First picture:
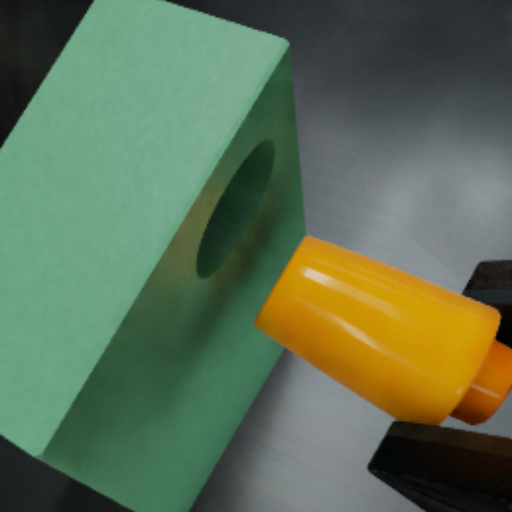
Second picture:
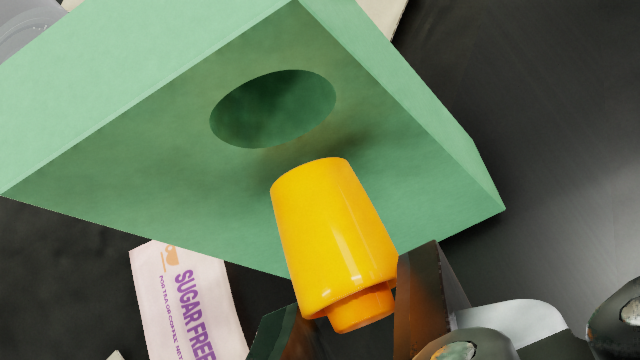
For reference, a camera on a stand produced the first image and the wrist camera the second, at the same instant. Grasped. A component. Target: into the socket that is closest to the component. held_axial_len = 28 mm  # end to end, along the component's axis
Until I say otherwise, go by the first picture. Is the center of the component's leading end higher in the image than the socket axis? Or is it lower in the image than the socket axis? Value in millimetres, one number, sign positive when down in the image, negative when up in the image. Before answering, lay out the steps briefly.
Leading end at (278, 279), socket at (236, 210)
Gap along the axis ≈ 6.5 mm
Pushed straight in, it lands at (233, 258)
Its miss has a component of 45.1 px down in the image
Scale that way ≈ 7.14 px/mm
Offset = 45.1 / 7.14 = 6.3 mm
Final answer: 6.3

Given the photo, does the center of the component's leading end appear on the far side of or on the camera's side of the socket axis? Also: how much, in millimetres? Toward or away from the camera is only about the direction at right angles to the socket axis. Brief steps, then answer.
The first picture: leading end at (278, 279), socket at (236, 210)
The second picture: leading end at (308, 176), socket at (274, 111)
Let g be the gap along the axis, d the offset away from the first picture's camera, and s the offset downward in the first picture
s ≈ 6.3 mm
In the first picture it looks 8.8 mm out along the axis: 0.98 g + 0.22 d = 8.8
In the second picture it looks 2.2 mm across the axis (right is positive): 0.61 d - 0.79 s = 2.2
Solving: g = 6.3 mm, d = 11.8 mm
Final answer: Far side, 11.8 mm

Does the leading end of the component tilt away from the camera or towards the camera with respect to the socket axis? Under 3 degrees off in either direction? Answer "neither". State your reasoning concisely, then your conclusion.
If it were straight, the component would be seen about 81° from end-on
It's seen about 89° from end-on
Its tail end leans 89 - 81 = 8° away from the camera, so its leading end points towards the camera
Final answer: Towards
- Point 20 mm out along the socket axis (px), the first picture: (398, 281)
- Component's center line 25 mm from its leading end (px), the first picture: (476, 381)
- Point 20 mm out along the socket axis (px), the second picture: (309, 218)
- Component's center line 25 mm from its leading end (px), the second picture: (360, 308)
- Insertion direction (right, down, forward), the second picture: [-0.29, -0.85, 0.45]
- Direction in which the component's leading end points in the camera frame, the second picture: [-0.35, -0.88, 0.32]
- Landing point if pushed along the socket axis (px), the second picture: (298, 146)
